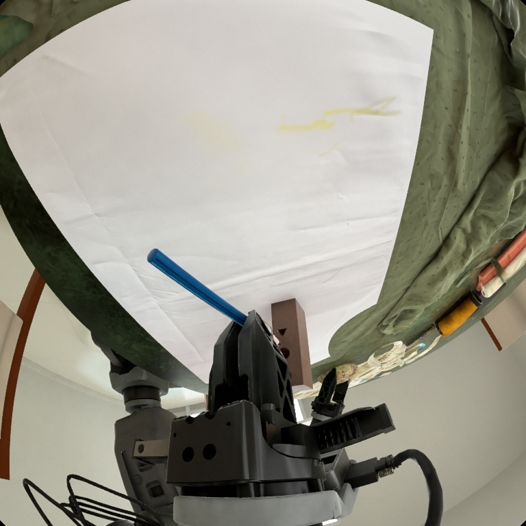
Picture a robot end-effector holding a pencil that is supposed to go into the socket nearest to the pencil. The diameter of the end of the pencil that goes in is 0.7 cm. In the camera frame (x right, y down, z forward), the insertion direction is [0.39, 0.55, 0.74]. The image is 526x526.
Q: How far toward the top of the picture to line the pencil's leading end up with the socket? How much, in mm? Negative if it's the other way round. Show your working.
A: Leading end at (280, 344), socket at (283, 353)
Gap along the axis ≈ 14.3 mm
Pushed straight in, it lands at (286, 349)
Its miss has a component of 3.6 px toward the top of the picture
Scale that way ≈ 1.11 px/mm
Offset = 3.6 / 1.11 = 3.2 mm
Answer: -3.2
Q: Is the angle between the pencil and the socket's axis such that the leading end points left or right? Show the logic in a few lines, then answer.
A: Leading end at (280, 344)
50 mm back along its center line: (249, 324)
If it were straight, that would be at (254, 322)
The difference has a component of 5.3 px left
At about 1.44 px/mm, that's 5.3 / 1.44 = 3.7 mm
Its rear end leans asin(3.7 / 50) = 4° that way, so its leading end points right
Answer: Right
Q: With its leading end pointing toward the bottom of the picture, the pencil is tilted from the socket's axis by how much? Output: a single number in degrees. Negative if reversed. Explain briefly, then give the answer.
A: Leading end at (280, 344)
50 mm back along its center line: (249, 324)
If it were straight, that would be at (254, 322)
The difference has a component of 1.0 px toward the bottom of the picture
At about 1.43 px/mm, that's 1.0 / 1.43 = 0.7 mm
Its rear end leans asin(0.7 / 50) = 1° that way, so its leading end points toward the top of the picture
Answer: -1
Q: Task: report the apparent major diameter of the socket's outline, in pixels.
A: 13 px
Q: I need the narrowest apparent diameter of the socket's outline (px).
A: 11 px
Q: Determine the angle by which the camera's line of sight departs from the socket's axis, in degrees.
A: 24°
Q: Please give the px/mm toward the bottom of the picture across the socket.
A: 1.1
